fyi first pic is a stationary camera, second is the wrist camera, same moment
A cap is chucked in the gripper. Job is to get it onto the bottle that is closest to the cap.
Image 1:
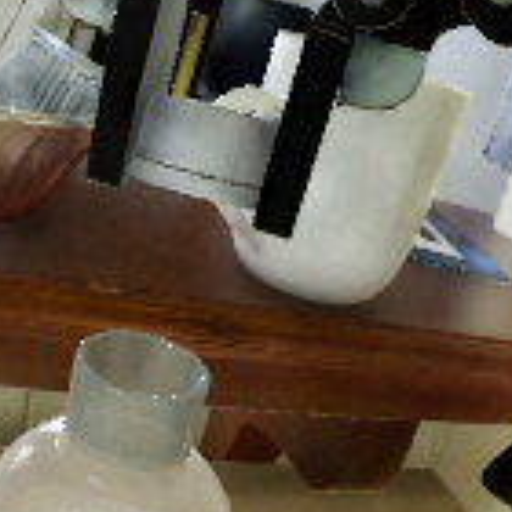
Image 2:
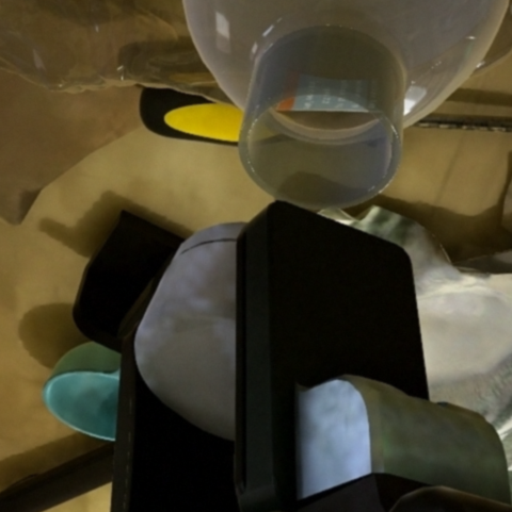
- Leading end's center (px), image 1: [197, 190]
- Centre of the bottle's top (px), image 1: [144, 362]
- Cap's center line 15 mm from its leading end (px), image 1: [220, 110]
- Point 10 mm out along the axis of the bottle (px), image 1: [155, 316]
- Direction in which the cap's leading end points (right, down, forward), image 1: [-0.28, 0.94, 0.18]
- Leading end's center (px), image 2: [263, 296]
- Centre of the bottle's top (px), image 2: [317, 152]
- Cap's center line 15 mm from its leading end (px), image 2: [228, 380]
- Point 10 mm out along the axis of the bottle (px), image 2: [311, 196]
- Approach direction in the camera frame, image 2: [0.19, -0.73, 0.66]
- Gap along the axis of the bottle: 33 mm
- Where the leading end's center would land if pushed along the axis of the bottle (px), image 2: [291, 133]
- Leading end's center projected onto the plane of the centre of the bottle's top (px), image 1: [154, 351]
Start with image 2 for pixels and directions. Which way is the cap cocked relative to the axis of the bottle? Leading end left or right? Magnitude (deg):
Right, 9°
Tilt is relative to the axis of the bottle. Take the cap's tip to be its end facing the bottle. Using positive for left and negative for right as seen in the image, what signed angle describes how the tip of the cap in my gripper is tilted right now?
-9°
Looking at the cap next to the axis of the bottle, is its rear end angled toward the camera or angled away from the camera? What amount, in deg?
Toward, 3°
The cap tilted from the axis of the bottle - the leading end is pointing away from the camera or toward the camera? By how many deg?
Away, 3°
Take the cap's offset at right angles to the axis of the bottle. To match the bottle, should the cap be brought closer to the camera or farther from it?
Farther
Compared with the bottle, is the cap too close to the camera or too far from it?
Too close
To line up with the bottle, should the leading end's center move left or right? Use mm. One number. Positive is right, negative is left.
5
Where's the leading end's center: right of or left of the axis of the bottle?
Left
